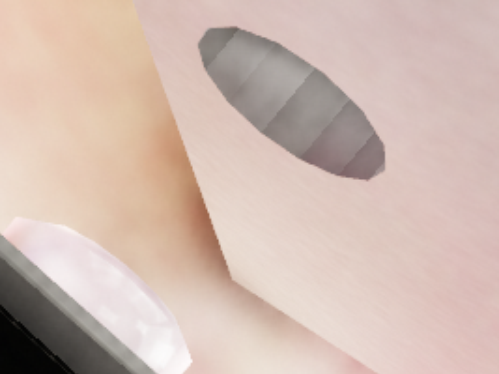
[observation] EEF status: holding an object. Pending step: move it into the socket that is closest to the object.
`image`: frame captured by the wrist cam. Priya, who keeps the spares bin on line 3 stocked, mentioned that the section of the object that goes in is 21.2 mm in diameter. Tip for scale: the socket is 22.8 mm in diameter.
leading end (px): (111, 279)
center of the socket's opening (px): (289, 105)
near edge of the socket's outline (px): (320, 70)
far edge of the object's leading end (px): (96, 298)
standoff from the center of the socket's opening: 25.9 mm
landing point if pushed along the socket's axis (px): (303, 48)

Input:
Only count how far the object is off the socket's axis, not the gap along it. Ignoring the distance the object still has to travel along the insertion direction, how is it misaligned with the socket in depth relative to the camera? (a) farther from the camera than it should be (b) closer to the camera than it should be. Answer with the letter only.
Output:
b

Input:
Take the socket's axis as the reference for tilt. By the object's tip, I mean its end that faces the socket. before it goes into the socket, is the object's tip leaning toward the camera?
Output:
no
